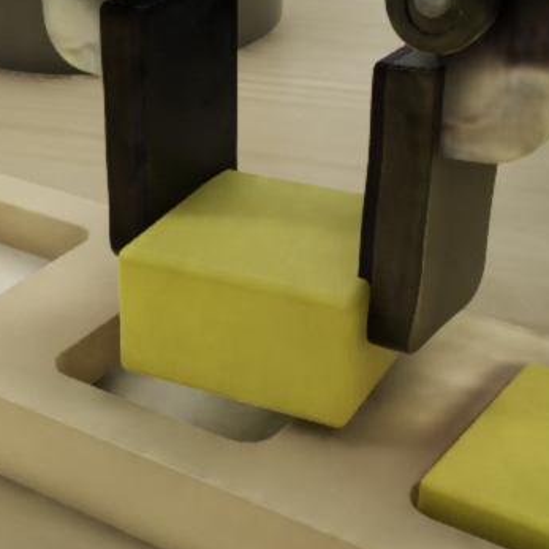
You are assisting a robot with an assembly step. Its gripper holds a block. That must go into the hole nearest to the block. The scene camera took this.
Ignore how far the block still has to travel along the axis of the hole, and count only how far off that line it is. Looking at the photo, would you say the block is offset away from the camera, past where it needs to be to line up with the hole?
No

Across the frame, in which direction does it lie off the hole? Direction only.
right

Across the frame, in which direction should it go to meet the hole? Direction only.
left

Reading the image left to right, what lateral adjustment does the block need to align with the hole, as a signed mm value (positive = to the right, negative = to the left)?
-7 mm

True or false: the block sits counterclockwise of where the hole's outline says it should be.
True.

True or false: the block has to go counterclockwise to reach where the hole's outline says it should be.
False.
